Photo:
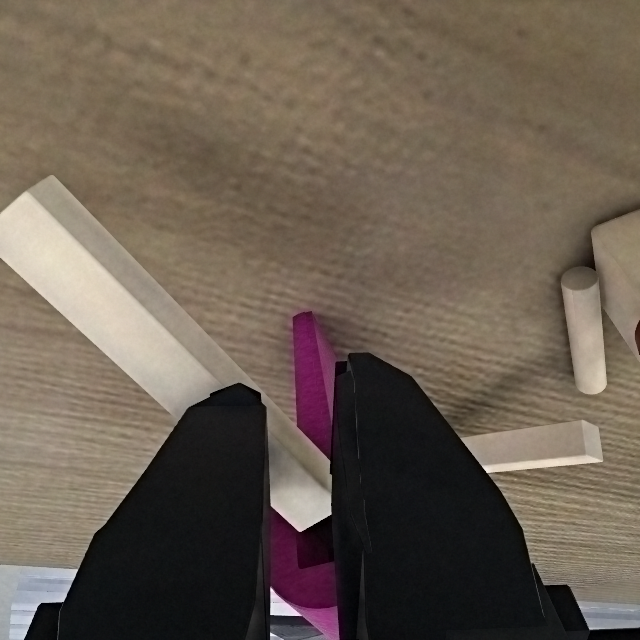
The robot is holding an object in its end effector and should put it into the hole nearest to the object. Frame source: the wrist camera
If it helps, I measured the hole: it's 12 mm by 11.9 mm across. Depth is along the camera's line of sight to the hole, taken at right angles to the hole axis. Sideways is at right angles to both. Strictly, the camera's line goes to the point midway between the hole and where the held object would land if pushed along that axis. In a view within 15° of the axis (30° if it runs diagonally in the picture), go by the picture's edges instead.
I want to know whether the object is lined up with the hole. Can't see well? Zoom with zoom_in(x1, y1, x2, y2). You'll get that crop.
zoom_in(250, 440, 430, 620)
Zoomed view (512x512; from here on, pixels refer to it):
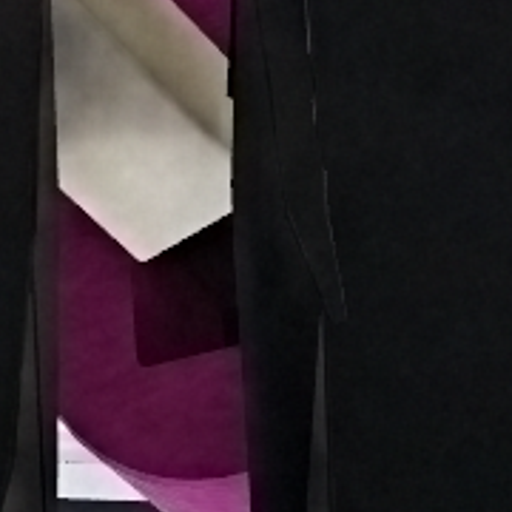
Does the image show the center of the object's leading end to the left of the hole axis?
no
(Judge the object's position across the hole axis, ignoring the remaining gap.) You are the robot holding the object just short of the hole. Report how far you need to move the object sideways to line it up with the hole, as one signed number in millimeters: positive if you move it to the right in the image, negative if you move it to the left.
-2.9 mm
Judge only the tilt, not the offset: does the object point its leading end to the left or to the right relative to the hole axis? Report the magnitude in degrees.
right, 6°
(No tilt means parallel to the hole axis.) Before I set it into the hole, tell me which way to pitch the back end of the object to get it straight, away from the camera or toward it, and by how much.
Toward the camera by 22°
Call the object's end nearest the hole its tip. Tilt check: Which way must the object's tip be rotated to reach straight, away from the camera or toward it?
The tip must be rotated 22° away from the camera.
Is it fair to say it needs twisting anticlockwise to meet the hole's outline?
No
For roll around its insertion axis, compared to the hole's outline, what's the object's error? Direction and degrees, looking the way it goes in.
Counterclockwise 6°
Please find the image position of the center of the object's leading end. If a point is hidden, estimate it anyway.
[200, 172]
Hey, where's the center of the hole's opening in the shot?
[213, 259]
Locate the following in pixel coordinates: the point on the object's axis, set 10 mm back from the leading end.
[104, 78]
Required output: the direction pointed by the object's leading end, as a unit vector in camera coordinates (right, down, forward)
[0.59, 0.70, 0.39]
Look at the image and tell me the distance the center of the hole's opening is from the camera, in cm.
11.8 cm
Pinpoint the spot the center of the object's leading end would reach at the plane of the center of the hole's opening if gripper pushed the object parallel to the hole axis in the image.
[242, 226]
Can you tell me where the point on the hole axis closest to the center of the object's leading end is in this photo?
[169, 207]
